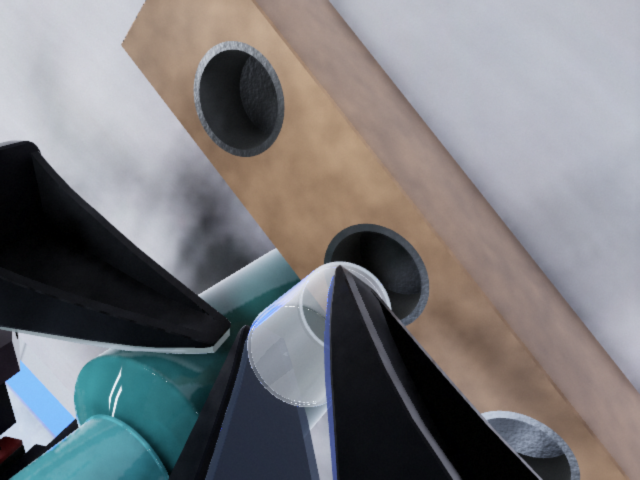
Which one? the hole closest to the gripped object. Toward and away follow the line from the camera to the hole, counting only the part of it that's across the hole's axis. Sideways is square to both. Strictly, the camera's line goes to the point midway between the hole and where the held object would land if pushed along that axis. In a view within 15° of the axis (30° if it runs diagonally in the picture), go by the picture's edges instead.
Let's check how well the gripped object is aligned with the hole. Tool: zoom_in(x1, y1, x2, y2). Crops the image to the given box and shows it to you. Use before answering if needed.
zoom_in(240, 160, 520, 440)
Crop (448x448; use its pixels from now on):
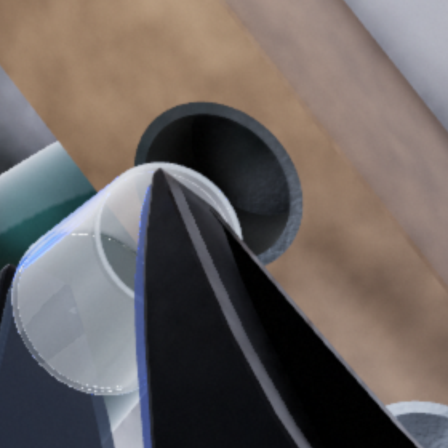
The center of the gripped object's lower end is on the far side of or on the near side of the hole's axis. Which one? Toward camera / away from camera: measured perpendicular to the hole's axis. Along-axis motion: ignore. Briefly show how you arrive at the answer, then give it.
Leading end at (166, 237), hole at (214, 189)
Gap along the axis ≈ 8.3 mm
Pushed straight in, it lands at (194, 211)
Its miss has a component of 30.1 px to the far side
Scale that way ≈ 5.85 px/mm
Offset = 30.1 / 5.85 = 5.1 mm
=> Far side
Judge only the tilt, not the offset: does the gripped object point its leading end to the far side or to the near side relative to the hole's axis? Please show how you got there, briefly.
Leading end at (166, 237)
20 mm back along its center line: (107, 296)
If it were straight, that would be at (85, 314)
The difference has a component of 25.5 px to the near side
At about 6.25 px/mm, that's 25.5 / 6.25 = 4.1 mm
Its back end leans asin(4.1 / 20) = 12° that way, so its leading end points to the far side
=> Far side
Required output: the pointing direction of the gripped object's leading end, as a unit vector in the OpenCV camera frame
[0.37, -0.22, 0.90]
